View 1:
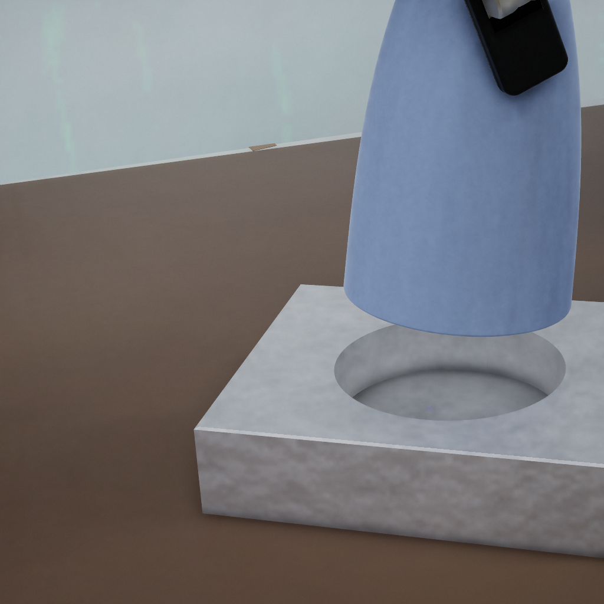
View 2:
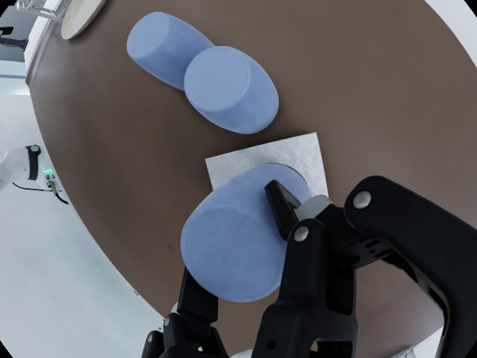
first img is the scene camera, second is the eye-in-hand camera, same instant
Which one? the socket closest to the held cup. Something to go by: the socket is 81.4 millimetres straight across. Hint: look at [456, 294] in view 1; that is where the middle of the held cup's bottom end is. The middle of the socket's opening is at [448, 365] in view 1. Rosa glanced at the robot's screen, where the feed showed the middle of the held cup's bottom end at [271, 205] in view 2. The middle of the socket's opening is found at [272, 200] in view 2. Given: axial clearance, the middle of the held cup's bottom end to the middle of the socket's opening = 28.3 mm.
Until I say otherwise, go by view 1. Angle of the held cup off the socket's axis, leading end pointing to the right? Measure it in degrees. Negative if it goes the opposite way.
-6
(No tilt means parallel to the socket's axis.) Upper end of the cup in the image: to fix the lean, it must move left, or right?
left
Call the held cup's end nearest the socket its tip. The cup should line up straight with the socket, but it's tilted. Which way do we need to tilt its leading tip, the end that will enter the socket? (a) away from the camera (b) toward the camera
a
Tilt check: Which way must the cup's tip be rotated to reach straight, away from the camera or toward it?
The tip must be rotated 3° away from the camera.
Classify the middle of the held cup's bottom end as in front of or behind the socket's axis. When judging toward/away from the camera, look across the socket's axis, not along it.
in front
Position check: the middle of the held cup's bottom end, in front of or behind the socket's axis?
in front
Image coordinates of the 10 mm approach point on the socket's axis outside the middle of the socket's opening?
[448, 339]
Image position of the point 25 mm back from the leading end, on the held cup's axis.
[462, 225]
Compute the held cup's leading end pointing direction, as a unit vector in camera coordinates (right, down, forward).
[-0.04, 0.93, 0.36]
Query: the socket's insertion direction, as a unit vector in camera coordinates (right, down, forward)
[0.06, 0.92, 0.40]
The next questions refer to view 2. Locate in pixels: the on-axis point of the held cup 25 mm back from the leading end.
[265, 212]
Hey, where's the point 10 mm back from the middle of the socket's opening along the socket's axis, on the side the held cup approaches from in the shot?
[272, 203]
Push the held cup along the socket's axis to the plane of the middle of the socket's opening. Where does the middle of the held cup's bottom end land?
[273, 197]
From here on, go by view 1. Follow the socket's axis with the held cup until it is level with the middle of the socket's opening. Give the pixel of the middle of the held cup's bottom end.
[457, 367]
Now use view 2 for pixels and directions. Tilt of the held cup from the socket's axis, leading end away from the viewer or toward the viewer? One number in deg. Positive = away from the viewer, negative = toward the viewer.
2
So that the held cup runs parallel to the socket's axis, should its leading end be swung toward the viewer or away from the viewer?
toward
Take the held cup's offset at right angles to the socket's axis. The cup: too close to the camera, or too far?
Too close
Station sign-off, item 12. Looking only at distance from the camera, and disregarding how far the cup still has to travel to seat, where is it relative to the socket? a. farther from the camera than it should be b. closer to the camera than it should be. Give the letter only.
b
